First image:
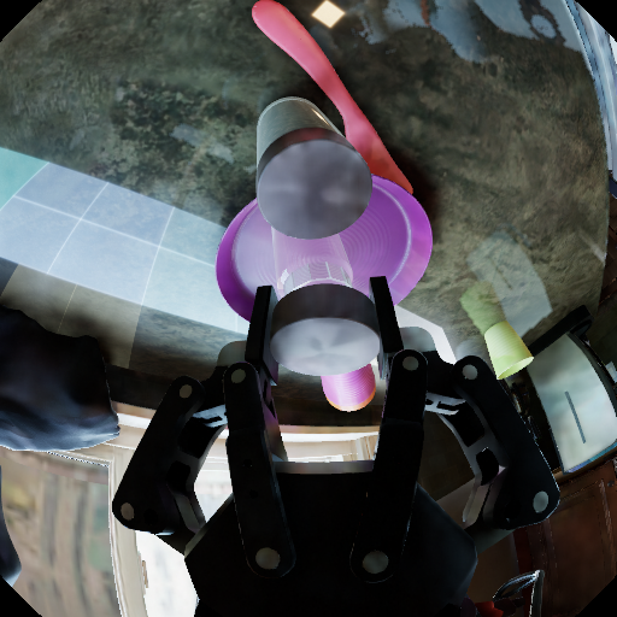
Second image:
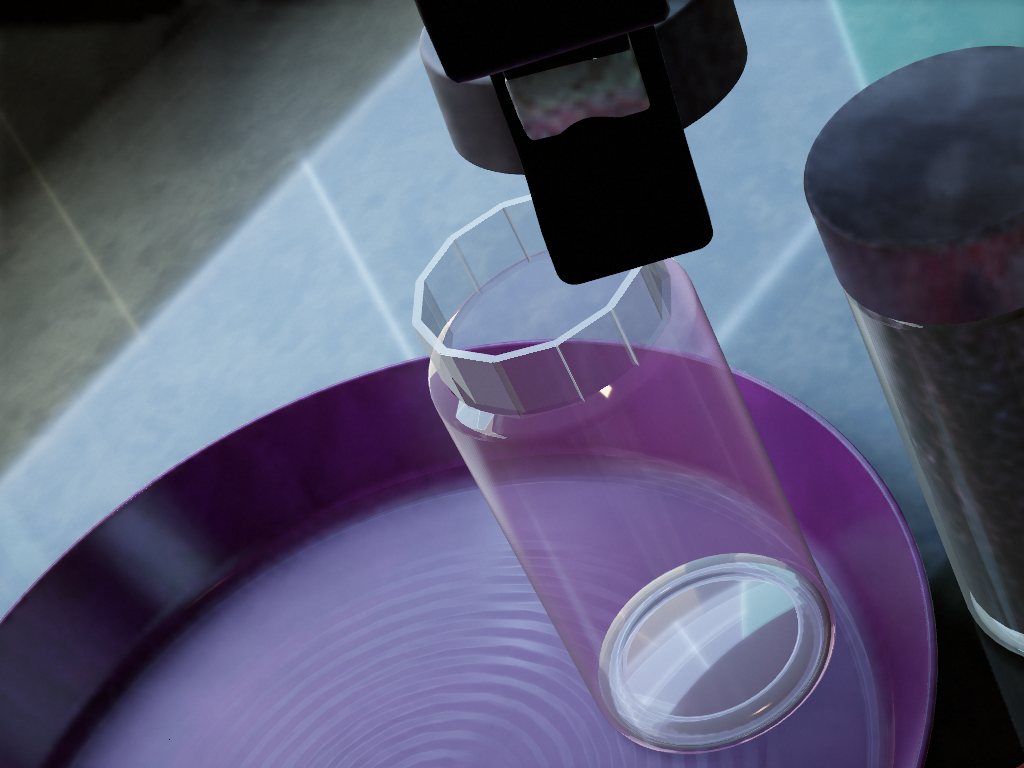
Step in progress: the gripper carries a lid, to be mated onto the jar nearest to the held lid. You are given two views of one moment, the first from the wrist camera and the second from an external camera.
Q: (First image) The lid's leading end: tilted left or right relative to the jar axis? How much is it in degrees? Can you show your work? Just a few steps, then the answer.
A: Leading end at (324, 320)
10 mm back along its center line: (325, 340)
If it were straight, that would be at (329, 341)
The difference has a component of 3.8 px left
At about 2.57 px/mm, that's 3.8 / 2.57 = 1.5 mm
Its back end leans asin(1.5 / 10) = 9° that way, so its leading end points right
Answer: right, 9°
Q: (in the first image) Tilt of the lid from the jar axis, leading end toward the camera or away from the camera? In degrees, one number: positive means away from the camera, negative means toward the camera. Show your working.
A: If it were straight, the lid would be seen about 56° from end-on
It's seen about 52° from end-on
Its back end leans 56 - 52 = 4° toward the camera, so its leading end points away from the camera
Answer: 4
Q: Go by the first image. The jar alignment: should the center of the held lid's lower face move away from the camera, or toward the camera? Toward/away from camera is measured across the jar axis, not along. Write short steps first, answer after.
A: The first image: leading end at (324, 320), jar at (320, 302)
The second image: leading end at (598, 91), jar at (528, 271)
Let g be the gap along the axis, d the offset away from the first image's camera, and s the offset to the right in the first image
s ≈ 0.2 mm
In the first image it looks 7.6 mm out along the axis: 0.79 g + 0.61 d = 7.6
In the second image it looks 19.6 mm across the axis (right is positive): -0.99 d - 0.15 s = 19.6
Solving: g = 24.9 mm, d = -19.8 mm
Answer: away
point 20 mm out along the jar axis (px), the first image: (327, 334)
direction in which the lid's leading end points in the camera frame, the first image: [0.01, -0.76, 0.64]
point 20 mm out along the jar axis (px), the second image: (478, 169)
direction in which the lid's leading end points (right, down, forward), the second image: [0.30, 0.80, 0.52]
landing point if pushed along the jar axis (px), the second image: (656, 223)
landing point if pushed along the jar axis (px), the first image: (314, 276)
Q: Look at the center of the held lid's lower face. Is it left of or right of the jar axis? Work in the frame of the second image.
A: right
